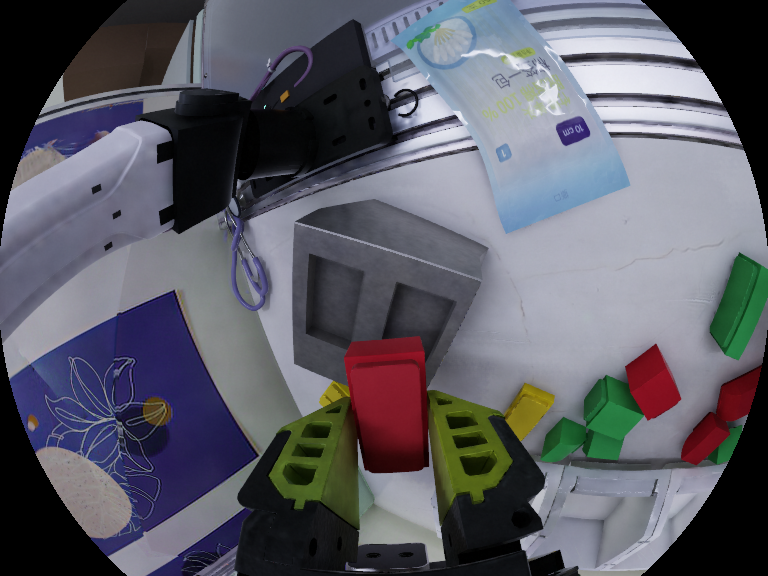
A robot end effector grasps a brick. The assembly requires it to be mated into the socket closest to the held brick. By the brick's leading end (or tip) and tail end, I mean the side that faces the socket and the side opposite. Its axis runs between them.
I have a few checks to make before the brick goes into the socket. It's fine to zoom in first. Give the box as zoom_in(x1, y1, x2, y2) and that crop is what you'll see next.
zoom_in(260, 170, 530, 440)
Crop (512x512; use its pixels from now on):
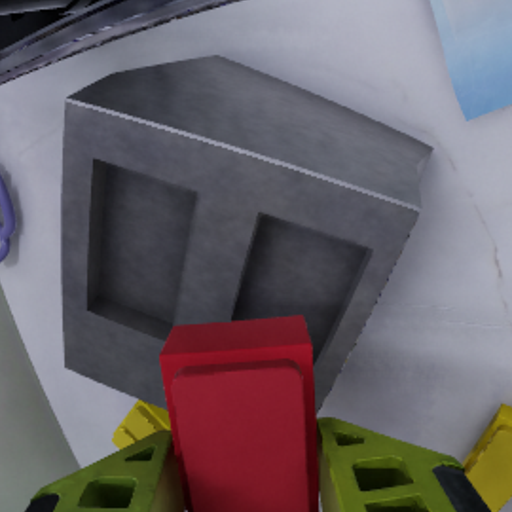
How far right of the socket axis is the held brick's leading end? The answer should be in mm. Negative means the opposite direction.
0.2
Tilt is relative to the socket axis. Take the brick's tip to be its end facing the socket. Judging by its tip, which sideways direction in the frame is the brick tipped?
Left
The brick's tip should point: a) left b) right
b
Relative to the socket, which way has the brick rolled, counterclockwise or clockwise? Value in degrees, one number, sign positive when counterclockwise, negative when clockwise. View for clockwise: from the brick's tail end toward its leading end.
21
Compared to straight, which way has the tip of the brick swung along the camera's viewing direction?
Away from the camera
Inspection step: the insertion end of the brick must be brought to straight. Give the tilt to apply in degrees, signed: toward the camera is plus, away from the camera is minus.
25°
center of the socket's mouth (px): [286, 313]
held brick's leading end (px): [249, 433]
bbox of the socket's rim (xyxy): [216, 211, 374, 390]
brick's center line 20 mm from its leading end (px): [248, 478]
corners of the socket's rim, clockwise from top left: [258, 211], [374, 249], [306, 390], [216, 360]
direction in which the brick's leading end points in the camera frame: [0.04, -0.13, 0.99]
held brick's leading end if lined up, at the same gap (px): [248, 433]
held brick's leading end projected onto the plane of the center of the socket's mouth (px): [286, 313]
